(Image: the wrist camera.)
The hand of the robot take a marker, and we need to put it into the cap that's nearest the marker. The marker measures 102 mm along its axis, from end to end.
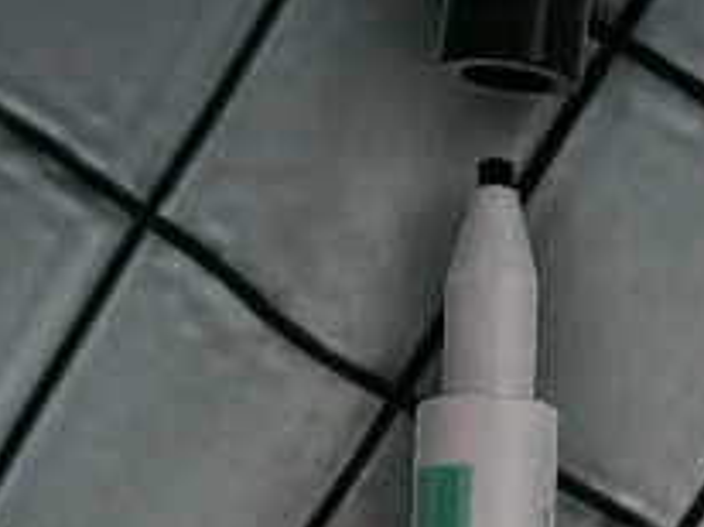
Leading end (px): x=496, y=164
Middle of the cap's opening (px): x=508, y=79
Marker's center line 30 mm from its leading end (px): x=486, y=434
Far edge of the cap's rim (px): x=506, y=90
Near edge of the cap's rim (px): x=509, y=67
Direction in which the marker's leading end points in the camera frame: [0.04, -1.00, 0.06]
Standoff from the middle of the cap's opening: 8.7 mm
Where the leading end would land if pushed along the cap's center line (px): x=506, y=83
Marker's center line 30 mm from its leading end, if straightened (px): x=462, y=436
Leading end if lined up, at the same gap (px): x=498, y=161
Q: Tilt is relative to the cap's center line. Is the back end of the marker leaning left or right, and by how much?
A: Right, 5°
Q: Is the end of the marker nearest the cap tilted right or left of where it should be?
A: left
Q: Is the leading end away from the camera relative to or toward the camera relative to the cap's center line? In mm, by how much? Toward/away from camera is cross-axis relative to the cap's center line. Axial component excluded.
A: Away, 1.9 mm
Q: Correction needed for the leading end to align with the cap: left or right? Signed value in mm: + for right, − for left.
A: 0.2
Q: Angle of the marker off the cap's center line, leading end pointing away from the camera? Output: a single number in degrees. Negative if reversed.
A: 11
